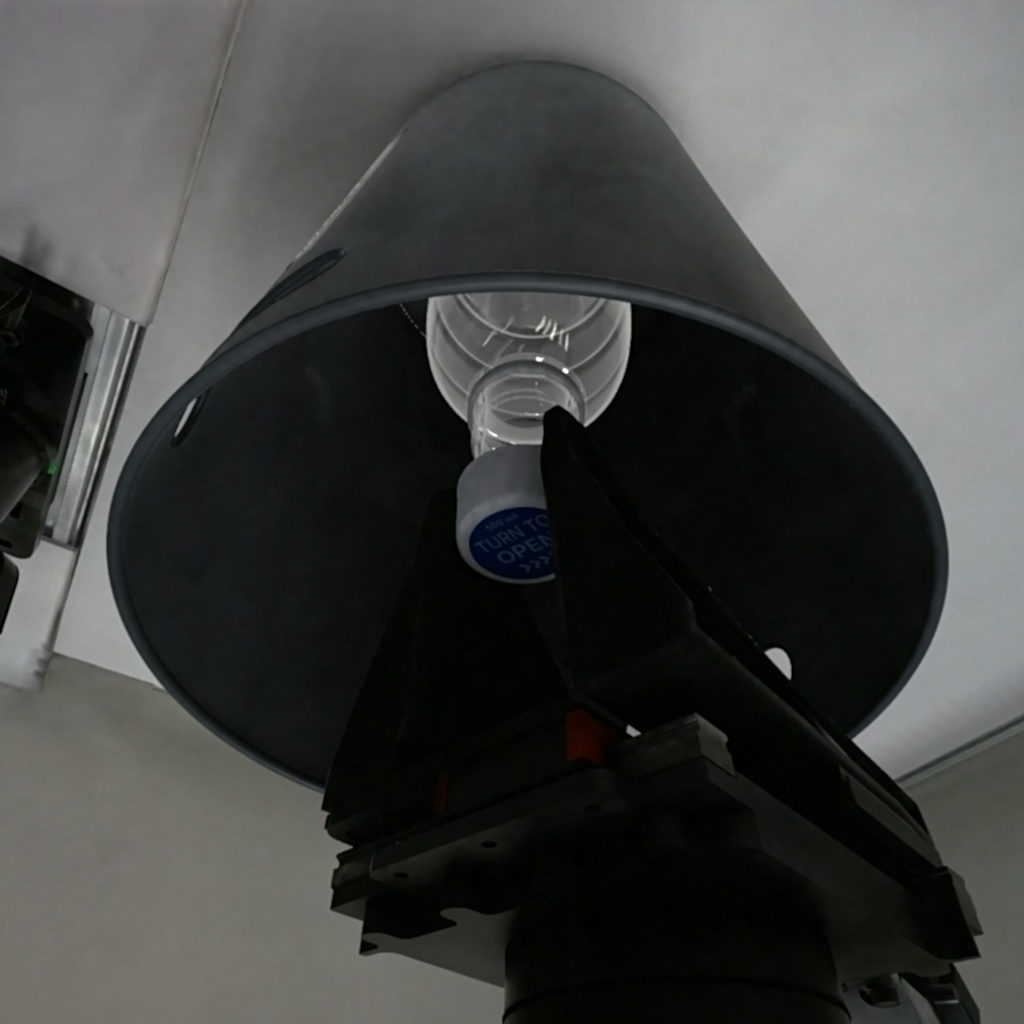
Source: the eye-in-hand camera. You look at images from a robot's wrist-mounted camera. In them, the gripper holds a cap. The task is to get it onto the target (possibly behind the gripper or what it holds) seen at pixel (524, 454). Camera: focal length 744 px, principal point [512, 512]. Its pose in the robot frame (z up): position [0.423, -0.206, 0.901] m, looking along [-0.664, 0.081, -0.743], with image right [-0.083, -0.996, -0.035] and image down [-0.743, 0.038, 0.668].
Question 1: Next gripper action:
Tilt the cap's tail end 2° to the left and 4° toward the viewer, pivoting on its leading end. Shift the cap 2.0 mm toward the viewer. Then slide it straight on.
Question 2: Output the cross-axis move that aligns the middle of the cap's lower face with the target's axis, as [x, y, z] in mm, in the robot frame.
[2.0, -0.3, 0.0]
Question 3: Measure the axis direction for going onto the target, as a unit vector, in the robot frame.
[0.00, 0.00, -1.00]
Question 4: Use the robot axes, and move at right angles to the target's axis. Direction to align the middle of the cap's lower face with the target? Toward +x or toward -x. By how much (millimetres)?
2.0 mm +x
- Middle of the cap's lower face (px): [522, 493]
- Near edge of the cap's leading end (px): [524, 443]
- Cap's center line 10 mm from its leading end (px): [523, 523]
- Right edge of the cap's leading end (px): [587, 493]
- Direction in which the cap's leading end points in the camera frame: [-0.01, -0.72, 0.69]
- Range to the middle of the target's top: 18.6 cm
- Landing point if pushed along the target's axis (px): [523, 460]
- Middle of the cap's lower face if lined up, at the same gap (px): [523, 486]
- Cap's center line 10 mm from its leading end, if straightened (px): [521, 521]
